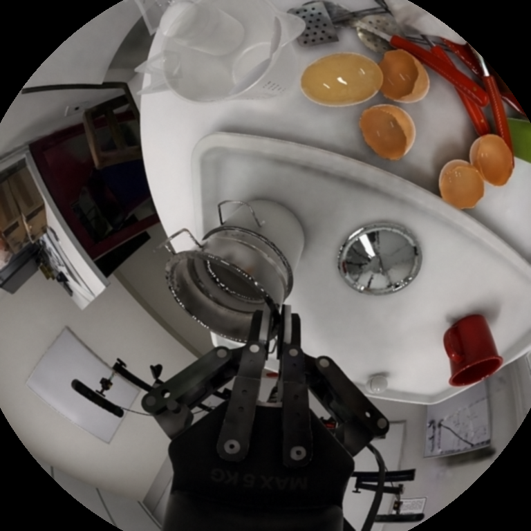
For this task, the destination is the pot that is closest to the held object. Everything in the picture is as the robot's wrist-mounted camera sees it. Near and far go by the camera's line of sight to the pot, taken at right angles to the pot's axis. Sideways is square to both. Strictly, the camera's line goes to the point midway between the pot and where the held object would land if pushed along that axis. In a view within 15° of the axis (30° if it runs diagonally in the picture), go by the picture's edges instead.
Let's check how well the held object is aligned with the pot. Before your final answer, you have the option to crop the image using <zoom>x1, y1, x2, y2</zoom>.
<zoom>110, 170, 300, 360</zoom>
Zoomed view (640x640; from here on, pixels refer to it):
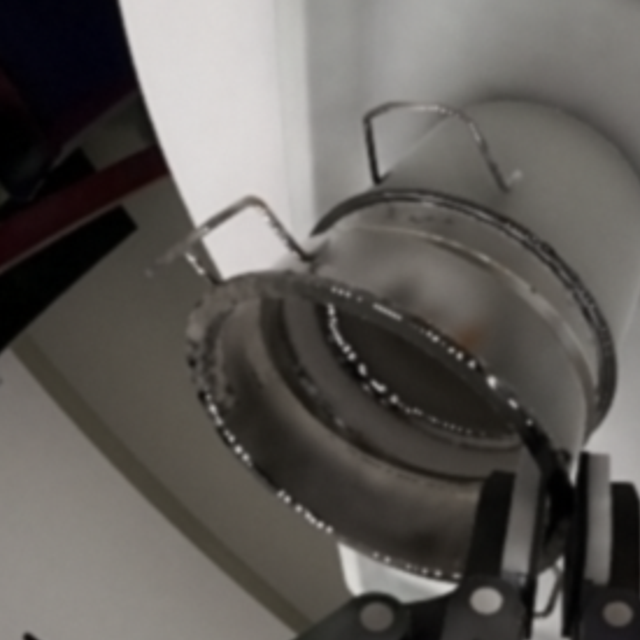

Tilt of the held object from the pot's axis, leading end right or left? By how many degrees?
right, 1 deg

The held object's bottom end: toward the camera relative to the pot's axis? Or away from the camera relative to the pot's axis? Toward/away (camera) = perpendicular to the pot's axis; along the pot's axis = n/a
toward

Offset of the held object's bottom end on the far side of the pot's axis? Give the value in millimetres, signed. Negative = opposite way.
-8.4
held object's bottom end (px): (448, 334)
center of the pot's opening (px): (445, 345)
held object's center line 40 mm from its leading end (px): (376, 444)
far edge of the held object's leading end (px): (402, 407)
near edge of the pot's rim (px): (515, 236)
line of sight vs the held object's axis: 48 deg
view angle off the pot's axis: 49 deg
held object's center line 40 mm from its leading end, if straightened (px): (378, 445)
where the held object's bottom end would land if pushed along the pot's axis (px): (454, 326)
